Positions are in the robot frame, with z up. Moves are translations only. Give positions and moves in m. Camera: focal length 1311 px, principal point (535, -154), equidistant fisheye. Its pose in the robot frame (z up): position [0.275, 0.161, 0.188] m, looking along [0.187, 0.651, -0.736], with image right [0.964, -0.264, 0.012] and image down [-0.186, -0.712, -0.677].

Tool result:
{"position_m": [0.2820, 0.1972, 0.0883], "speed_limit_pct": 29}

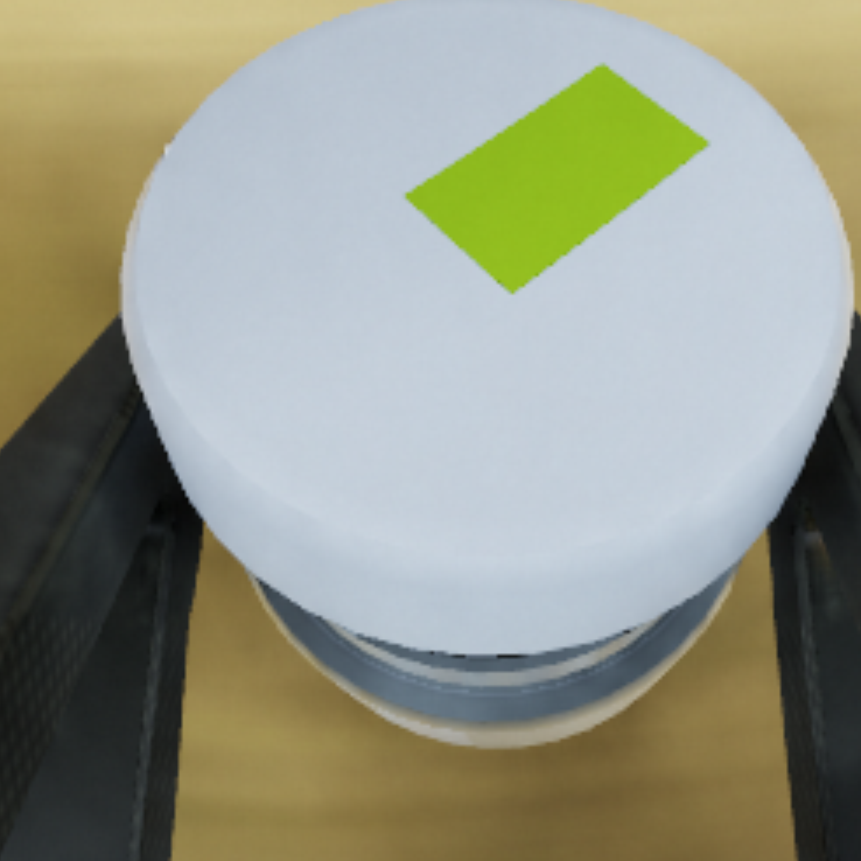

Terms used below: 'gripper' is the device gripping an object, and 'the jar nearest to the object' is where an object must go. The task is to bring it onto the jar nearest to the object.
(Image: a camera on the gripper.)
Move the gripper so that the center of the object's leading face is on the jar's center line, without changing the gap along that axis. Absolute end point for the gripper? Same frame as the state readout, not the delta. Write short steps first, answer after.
Now at [0.2820, 0.1972, 0.0883]
Move by [-0.0004, -0.0006, 0.0000]
x: 0.2820 - 0.0004 = 0.2816
y: 0.1972 - 0.0006 = 0.1966
z: 0.0883 + 0.0000 = 0.0883
Answer: [0.2816, 0.1966, 0.0883]

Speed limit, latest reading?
29%

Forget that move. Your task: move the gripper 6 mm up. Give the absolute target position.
[0.2820, 0.1972, 0.0943]
